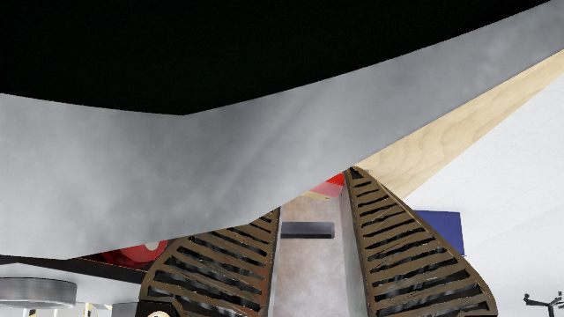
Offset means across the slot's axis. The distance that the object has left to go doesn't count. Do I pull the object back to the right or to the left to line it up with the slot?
left
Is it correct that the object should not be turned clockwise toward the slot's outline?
Yes
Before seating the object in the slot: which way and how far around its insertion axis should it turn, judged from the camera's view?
counterclockwise 14°
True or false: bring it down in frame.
True
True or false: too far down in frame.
False
